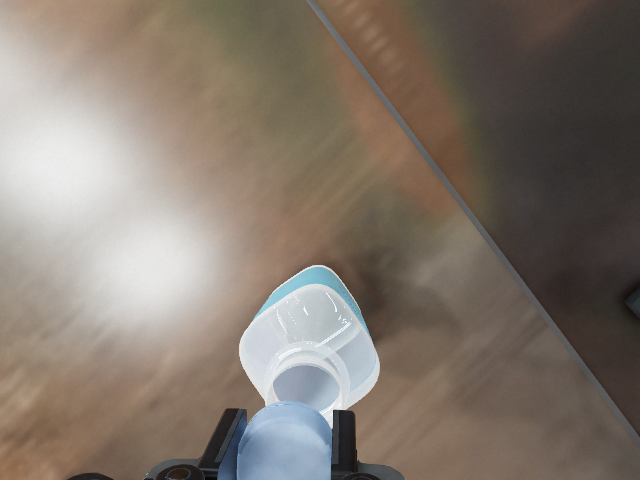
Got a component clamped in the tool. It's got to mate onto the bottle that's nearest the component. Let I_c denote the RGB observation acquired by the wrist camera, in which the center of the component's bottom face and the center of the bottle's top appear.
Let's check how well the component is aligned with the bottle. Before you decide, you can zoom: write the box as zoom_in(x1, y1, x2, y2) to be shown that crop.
zoom_in(150, 270, 360, 480)
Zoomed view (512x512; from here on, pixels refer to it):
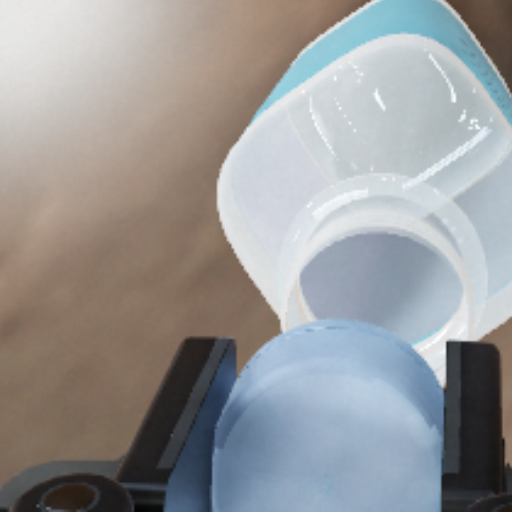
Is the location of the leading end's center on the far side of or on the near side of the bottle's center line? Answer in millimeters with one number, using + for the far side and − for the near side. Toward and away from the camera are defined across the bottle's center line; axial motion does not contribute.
14.4
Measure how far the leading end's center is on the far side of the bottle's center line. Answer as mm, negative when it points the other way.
14.4
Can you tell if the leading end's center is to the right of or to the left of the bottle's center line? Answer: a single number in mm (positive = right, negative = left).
-3.2
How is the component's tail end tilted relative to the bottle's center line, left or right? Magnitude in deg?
2° left
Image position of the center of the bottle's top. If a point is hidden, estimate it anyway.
(377, 320)
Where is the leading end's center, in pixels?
(338, 432)
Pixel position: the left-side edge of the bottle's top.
(280, 307)
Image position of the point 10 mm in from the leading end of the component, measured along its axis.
(331, 464)
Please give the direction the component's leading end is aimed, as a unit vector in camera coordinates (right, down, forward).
[0.03, 0.02, 1.00]
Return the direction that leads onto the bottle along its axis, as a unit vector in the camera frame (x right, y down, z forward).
[0.01, -0.05, 1.00]
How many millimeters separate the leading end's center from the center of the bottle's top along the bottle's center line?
4.1 mm
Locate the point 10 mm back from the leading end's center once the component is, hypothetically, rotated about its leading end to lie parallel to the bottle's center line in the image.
(332, 469)
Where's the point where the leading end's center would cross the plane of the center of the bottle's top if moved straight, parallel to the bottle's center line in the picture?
(340, 418)
